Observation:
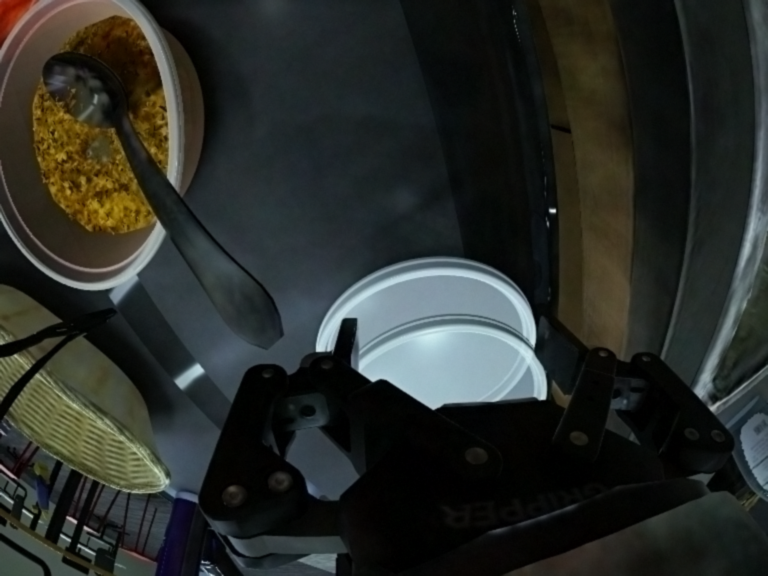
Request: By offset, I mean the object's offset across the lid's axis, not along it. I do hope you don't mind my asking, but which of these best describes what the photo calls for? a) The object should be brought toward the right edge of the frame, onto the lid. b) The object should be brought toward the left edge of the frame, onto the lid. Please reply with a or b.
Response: b

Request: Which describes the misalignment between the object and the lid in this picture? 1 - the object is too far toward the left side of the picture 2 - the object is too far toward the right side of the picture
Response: 2

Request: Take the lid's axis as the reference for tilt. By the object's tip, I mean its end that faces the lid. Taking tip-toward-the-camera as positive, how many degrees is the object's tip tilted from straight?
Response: -9.5 degrees

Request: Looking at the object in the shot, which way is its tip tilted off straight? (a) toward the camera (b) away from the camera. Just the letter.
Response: b

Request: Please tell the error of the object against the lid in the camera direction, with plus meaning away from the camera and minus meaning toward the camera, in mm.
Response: +24.5 mm

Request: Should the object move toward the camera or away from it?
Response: toward

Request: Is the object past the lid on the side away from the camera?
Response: Yes
